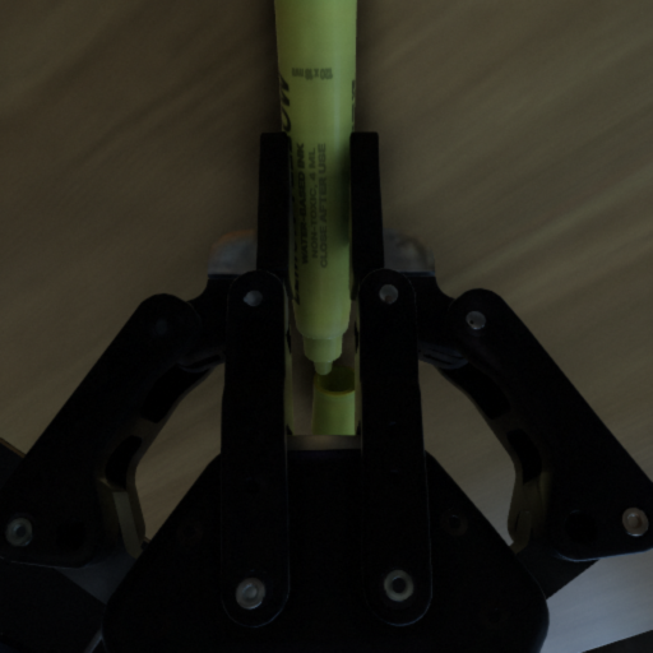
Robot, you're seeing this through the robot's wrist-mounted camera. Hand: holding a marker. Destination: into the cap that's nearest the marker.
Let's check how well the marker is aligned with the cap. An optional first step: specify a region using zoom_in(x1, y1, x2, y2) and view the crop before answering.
zoom_in(240, 290, 380, 430)
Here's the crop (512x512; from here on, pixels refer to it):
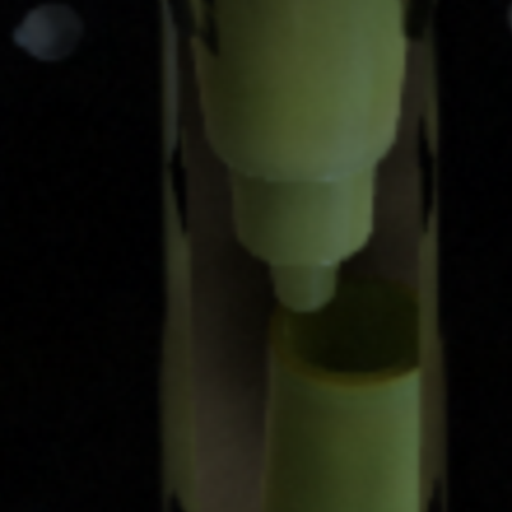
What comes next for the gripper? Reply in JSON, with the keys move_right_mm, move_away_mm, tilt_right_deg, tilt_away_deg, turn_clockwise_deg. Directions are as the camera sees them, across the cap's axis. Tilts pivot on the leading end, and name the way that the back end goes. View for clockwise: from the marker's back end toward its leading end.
{"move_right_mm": 4.5, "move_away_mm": 0.2, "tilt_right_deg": -1, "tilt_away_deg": -1, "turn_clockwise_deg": 0}
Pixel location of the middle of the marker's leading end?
[305, 310]
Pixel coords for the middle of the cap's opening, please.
[355, 326]
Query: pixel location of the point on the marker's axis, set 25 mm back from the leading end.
[300, 71]
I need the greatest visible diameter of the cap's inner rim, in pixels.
142 px
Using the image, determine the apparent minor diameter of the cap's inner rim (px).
90 px
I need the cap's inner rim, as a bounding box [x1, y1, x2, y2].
[284, 283, 426, 373]
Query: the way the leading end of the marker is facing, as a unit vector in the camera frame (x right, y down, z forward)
[0.01, 0.84, 0.55]
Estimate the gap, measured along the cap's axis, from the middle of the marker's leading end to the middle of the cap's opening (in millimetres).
2 mm
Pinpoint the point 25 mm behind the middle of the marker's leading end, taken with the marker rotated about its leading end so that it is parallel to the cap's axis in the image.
[297, 72]
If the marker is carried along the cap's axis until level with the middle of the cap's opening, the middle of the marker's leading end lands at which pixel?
[306, 329]
